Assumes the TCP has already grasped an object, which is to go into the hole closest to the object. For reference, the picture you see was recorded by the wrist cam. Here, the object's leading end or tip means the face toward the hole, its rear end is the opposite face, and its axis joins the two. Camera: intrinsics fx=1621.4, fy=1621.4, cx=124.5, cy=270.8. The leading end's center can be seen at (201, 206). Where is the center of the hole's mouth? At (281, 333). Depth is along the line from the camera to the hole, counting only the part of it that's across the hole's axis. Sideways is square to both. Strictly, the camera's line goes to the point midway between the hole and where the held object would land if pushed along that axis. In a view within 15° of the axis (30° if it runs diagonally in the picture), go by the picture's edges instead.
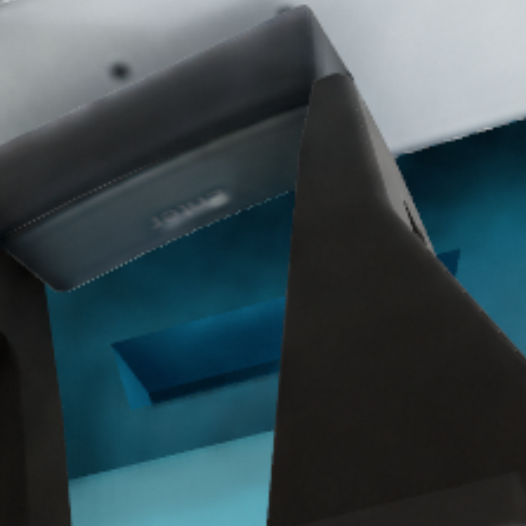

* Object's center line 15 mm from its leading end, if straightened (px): (145, 115)
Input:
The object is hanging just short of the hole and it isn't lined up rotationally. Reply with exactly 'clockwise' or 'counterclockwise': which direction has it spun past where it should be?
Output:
counterclockwise
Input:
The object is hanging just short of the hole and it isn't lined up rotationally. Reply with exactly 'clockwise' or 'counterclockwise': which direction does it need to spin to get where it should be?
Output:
clockwise
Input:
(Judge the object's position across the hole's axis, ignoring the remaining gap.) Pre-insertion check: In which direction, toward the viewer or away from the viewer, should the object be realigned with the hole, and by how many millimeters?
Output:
Toward the viewer, 5.9 mm
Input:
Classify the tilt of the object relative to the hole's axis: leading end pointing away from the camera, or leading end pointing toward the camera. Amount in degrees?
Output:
Away, 10°
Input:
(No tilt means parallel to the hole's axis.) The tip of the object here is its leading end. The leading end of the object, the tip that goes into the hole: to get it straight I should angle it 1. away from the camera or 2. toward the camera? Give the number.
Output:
2
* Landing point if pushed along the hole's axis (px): (261, 302)
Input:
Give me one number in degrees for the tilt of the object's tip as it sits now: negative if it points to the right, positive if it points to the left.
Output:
-5°
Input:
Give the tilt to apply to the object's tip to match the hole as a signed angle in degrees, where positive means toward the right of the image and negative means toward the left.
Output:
-5°
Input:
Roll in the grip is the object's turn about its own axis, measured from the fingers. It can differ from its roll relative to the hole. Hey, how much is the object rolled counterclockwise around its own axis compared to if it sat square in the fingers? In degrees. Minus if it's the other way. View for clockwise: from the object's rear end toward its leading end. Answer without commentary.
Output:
7
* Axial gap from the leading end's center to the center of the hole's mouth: 18.0 mm
